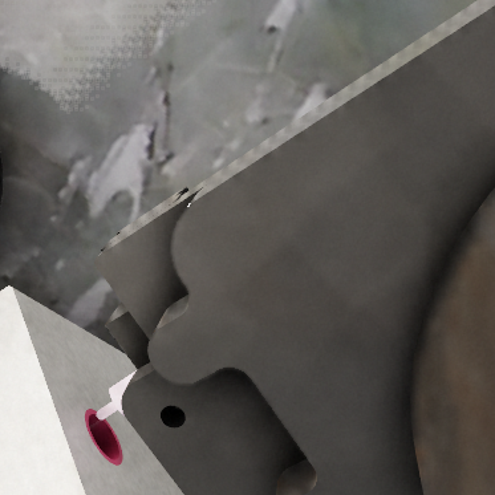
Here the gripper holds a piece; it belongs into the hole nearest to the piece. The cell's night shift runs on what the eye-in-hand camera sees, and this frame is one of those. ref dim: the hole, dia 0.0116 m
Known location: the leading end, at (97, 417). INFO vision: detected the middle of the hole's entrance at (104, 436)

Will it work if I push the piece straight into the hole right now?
No. Swing the piece's rear end 3 degrees closer to the camera, pivoting on its leading end. Move the piece 4.5 mm down in the image. Then push it straight in.

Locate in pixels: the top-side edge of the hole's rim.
(90, 414)

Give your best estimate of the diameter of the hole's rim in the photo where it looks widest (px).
52 px

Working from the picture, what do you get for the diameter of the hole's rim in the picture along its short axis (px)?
19 px

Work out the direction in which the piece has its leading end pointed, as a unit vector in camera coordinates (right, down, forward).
[-0.82, 0.55, 0.13]

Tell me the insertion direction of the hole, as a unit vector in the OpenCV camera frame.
[-0.83, 0.53, 0.18]

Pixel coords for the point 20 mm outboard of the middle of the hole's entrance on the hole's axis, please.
(177, 391)

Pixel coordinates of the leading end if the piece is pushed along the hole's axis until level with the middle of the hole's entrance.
(93, 420)
